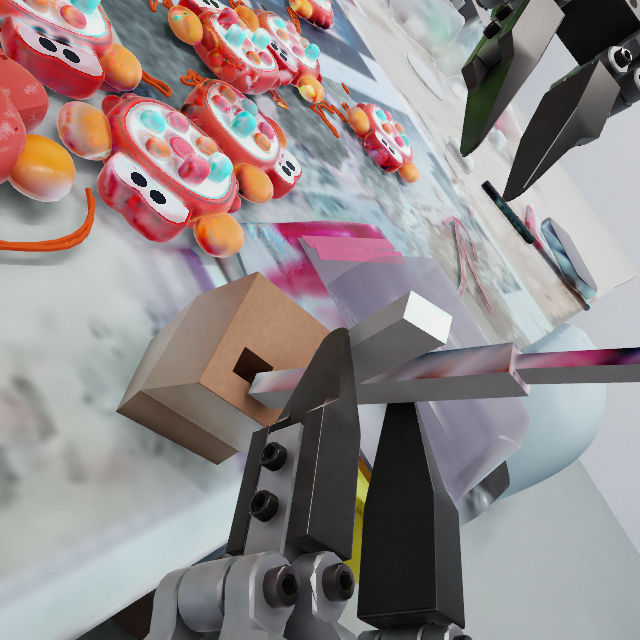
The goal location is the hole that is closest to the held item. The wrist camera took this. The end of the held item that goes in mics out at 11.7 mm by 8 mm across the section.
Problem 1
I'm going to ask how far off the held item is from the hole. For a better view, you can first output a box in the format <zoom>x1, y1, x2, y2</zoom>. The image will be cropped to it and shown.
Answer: <zoom>190, 330, 350, 490</zoom>
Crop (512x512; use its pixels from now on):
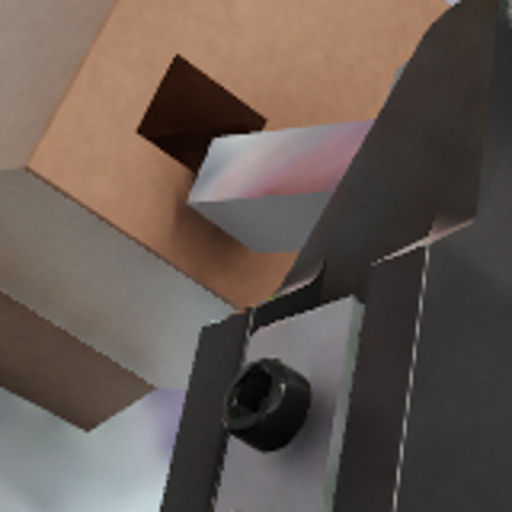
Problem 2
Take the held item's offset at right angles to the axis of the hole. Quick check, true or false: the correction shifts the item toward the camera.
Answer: True
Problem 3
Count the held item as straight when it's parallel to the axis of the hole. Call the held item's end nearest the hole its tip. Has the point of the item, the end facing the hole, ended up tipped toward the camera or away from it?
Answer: Toward the camera
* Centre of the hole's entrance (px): x=203, y=125
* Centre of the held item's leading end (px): x=234, y=196
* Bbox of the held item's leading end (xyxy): [185, 138, 280, 253]
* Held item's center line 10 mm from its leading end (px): x=297, y=191
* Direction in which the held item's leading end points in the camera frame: [-0.73, 0.13, 0.67]
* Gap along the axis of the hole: 2.8 mm
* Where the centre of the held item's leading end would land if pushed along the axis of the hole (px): x=220, y=197
